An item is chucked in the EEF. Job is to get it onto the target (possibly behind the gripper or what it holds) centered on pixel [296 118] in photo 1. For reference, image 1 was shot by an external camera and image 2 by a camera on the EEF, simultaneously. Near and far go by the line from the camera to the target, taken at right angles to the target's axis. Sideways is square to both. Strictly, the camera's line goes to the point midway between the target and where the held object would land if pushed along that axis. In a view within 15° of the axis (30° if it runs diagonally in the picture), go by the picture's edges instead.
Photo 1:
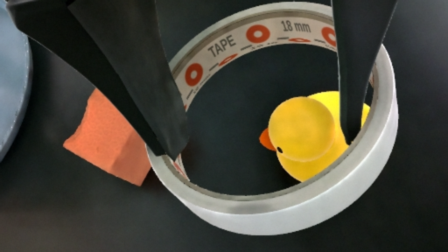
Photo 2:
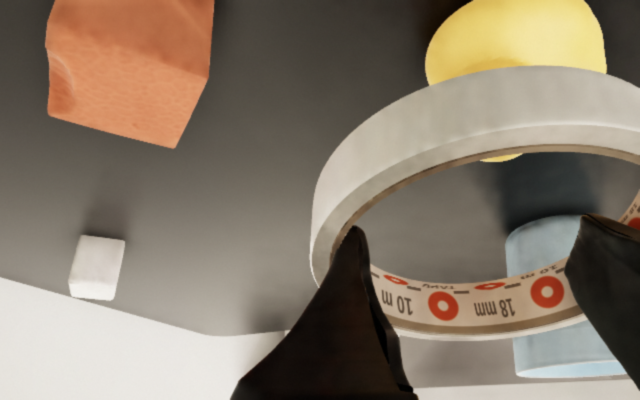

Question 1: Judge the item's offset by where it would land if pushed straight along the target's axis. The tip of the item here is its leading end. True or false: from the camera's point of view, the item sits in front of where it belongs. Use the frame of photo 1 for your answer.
True

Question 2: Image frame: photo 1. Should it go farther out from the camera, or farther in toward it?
Farther out from the camera, 1.8 mm.

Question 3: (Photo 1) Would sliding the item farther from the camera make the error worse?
No

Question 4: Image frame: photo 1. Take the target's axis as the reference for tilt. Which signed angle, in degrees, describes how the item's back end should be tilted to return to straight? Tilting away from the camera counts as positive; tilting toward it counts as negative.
-13°

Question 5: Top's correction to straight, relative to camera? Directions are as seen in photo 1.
13° toward the camera.

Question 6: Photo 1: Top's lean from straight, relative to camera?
13° away from the camera.

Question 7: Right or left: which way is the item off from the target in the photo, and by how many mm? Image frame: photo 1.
Left, 8.9 mm
